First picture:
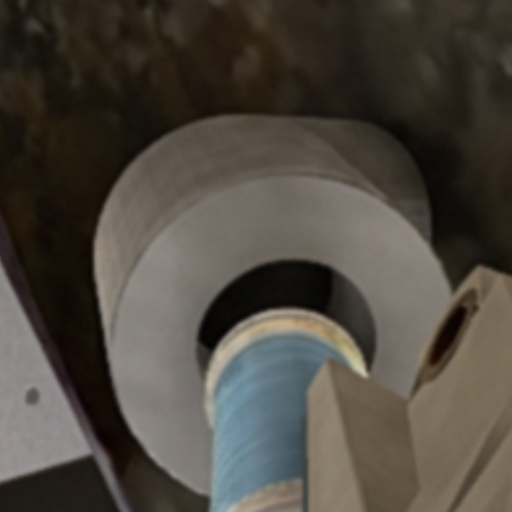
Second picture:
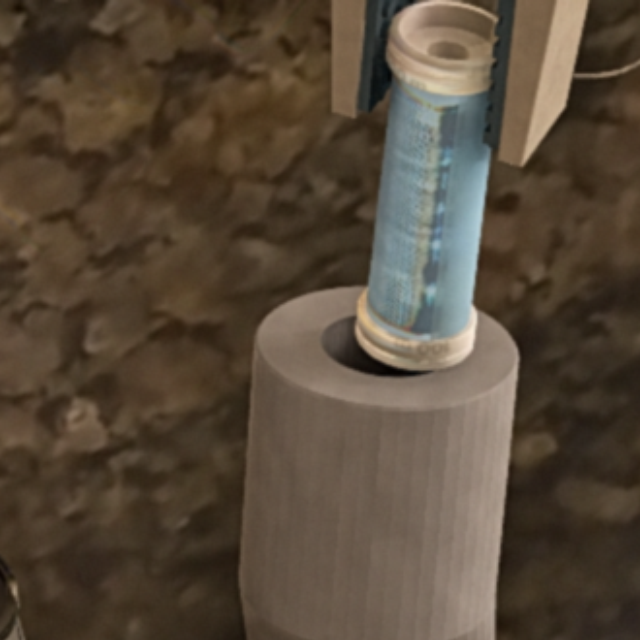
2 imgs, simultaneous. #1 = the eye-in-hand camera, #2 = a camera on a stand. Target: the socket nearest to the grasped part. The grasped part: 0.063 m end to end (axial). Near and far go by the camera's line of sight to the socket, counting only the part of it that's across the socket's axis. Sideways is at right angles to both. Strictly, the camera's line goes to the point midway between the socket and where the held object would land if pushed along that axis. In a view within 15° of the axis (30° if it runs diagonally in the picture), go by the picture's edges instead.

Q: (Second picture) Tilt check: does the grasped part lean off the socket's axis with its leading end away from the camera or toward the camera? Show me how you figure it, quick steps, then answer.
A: Leading end at [413, 338]
50 mm back along its center line: [444, 88]
If it were straight, that would be at [436, 69]
The difference has a component of 16.2 px toward the camera
At about 2.49 px/mm, that's 16.2 / 2.49 = 6.5 mm
Its tail end leans asin(6.5 / 50) = 7° that way, so its leading end points away from the camera
Answer: away
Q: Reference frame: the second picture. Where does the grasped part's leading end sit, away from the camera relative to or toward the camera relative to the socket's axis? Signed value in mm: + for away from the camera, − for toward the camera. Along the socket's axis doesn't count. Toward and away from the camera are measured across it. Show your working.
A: The second picture: leading end at [413, 338], socket at [386, 345]
The first picture: leading end at [286, 382], socket at [287, 345]
Let g be the gap along the axis, d the offset away from the second picture's camera, and s the offset to the right in the second picture
s ≈ 4.5 mm
In the second picture it looks 1.5 mm out along the axis: 0.89 g + 0.46 d = 1.5
In the first picture it looks -2.3 mm across the axis (right is positive): 0.79 d - 0.61 s = -2.3
Solving: g = 1.4 mm, d = 0.6 mm
Answer: 0.6
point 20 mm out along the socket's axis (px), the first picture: [315, 397]
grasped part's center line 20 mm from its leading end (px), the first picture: [291, 440]
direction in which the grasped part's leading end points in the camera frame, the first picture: [-0.02, -0.18, 0.98]
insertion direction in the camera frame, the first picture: [-0.15, -0.18, 0.97]
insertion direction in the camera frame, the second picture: [-0.05, 0.86, 0.50]
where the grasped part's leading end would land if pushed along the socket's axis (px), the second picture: [413, 345]
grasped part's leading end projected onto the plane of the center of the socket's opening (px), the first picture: [284, 378]
